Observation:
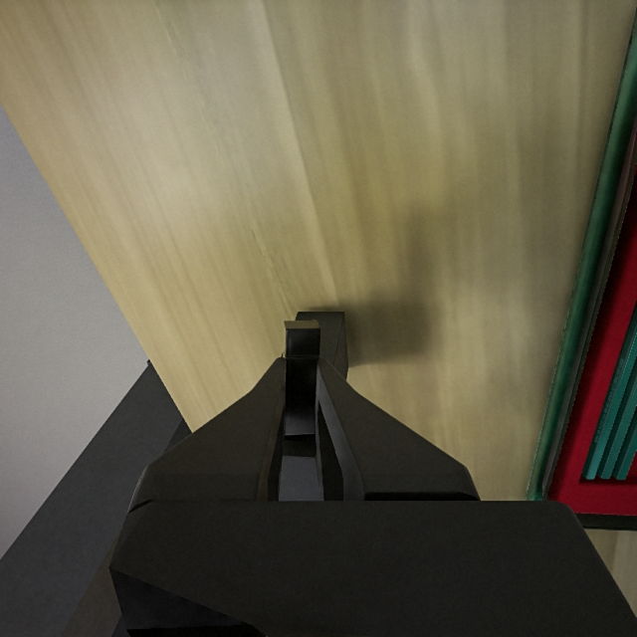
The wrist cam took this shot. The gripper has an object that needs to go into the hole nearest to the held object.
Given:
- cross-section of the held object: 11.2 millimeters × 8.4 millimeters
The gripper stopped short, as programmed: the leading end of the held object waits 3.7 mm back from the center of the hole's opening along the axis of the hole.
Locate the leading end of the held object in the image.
(298, 428)
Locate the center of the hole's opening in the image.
(287, 430)
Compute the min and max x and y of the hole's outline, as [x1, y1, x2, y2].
[268, 421, 305, 441]
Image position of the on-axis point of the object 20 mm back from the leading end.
(300, 376)
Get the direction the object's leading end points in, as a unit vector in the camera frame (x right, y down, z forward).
[-0.04, 0.95, 0.32]
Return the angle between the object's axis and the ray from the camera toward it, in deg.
58°
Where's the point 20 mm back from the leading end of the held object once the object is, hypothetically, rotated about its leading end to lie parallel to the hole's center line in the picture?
(291, 384)
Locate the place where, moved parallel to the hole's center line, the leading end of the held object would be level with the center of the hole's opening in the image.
(300, 436)
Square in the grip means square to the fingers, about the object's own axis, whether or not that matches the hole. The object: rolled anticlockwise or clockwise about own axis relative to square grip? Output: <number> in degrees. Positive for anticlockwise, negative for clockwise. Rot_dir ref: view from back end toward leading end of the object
+6
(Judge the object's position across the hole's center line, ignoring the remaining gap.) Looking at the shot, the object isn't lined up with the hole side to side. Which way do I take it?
Left
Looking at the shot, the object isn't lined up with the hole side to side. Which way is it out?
Right
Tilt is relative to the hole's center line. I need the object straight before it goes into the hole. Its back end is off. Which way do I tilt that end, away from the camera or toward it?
Toward the camera.
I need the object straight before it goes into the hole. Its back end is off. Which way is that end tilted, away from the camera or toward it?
Away from the camera.
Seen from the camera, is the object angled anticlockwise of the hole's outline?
Yes
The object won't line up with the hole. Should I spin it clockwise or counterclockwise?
Spin it 18° clockwise.
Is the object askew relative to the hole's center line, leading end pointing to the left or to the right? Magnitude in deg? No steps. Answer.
left, 9°
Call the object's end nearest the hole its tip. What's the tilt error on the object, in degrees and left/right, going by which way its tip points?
9° left
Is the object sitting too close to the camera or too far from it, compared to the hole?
Too close
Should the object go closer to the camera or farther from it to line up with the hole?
Farther
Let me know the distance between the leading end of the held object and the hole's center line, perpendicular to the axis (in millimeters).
6 mm
